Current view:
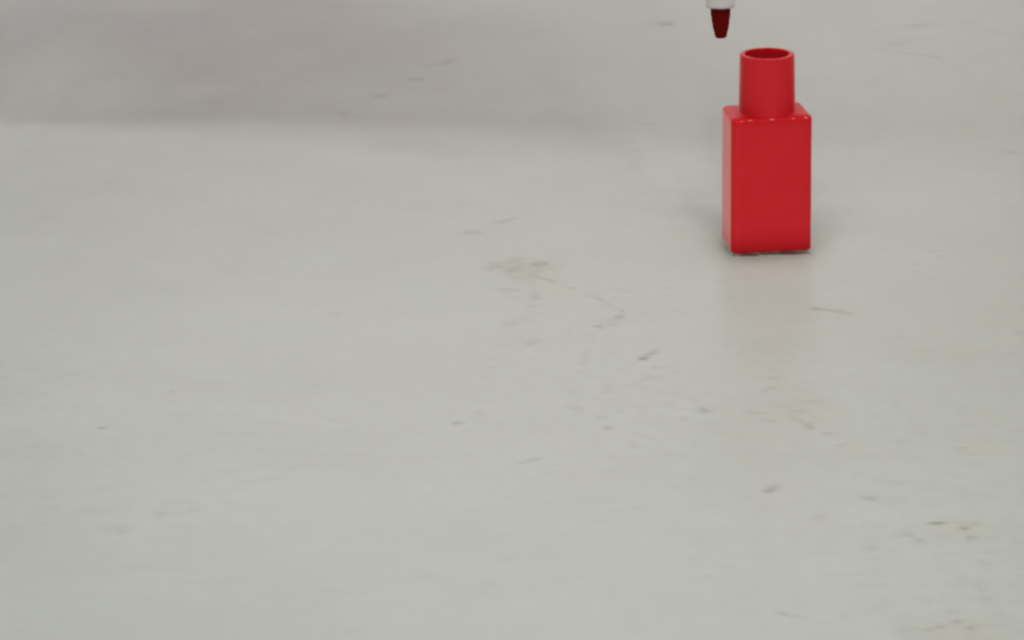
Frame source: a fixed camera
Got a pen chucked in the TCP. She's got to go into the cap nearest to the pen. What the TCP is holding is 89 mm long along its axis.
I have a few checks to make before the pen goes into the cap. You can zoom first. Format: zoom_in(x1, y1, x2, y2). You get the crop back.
zoom_in(570, 0, 800, 230)
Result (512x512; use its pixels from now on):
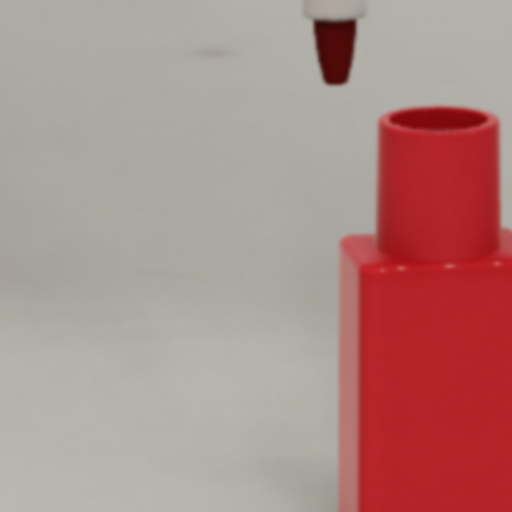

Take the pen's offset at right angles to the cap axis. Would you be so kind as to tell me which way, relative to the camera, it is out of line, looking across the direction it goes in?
Toward the camera

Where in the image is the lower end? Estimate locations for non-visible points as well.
(335, 84)

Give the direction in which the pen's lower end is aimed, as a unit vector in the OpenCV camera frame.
[0.03, 0.96, 0.28]

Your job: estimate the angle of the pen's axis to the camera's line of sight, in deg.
78°

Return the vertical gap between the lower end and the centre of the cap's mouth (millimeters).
3.7 mm

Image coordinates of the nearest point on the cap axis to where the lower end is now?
(438, 71)

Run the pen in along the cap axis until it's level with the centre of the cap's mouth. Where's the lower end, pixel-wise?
(335, 132)
